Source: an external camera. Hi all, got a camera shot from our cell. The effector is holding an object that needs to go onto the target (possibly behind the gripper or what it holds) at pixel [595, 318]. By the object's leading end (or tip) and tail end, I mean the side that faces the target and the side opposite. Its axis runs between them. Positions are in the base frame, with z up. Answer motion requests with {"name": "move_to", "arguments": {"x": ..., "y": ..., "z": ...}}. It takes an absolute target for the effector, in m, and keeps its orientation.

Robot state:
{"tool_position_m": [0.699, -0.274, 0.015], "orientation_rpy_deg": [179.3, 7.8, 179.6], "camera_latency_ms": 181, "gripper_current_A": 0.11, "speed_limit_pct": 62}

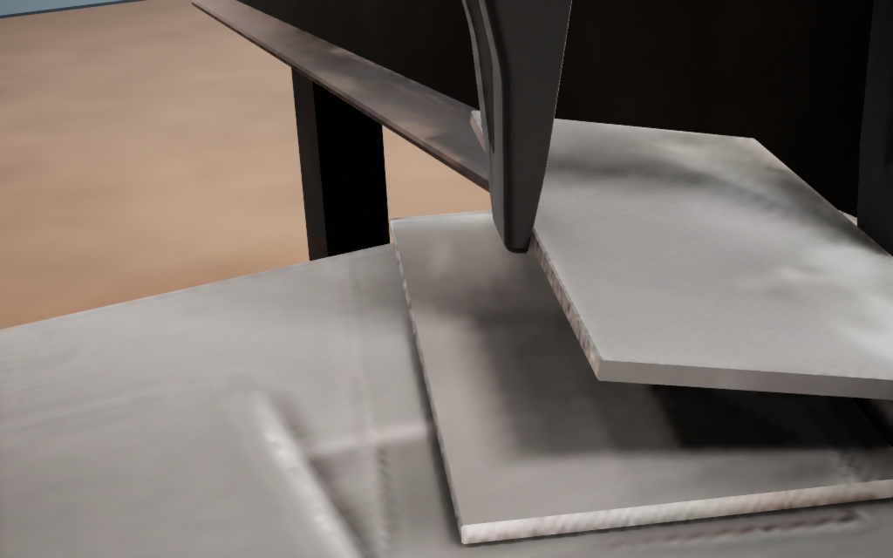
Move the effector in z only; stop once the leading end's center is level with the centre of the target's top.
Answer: {"name": "move_to", "arguments": {"x": 0.699, "y": -0.274, "z": 0.002}}
